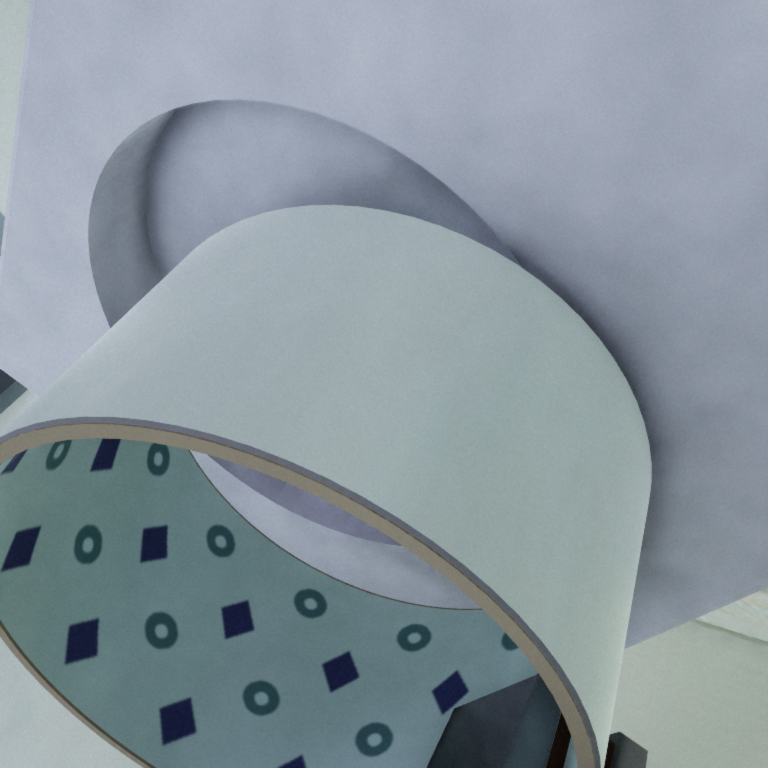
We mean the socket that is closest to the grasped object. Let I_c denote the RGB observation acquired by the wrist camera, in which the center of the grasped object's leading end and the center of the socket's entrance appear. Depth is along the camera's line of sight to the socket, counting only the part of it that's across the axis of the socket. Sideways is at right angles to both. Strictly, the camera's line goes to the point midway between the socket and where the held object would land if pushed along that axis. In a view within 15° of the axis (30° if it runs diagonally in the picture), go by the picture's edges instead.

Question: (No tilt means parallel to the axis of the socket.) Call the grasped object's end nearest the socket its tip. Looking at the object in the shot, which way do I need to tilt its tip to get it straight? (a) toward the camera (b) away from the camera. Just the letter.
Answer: a
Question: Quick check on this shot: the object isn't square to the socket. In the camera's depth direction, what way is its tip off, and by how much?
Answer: Away from the camera, 6°
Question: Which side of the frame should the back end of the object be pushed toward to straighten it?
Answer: Left
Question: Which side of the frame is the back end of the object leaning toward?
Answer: Right
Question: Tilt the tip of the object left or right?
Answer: Right
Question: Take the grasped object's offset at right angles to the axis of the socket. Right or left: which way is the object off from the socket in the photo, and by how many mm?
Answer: Right, 17 mm
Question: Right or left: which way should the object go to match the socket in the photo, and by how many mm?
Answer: Left, 17 mm
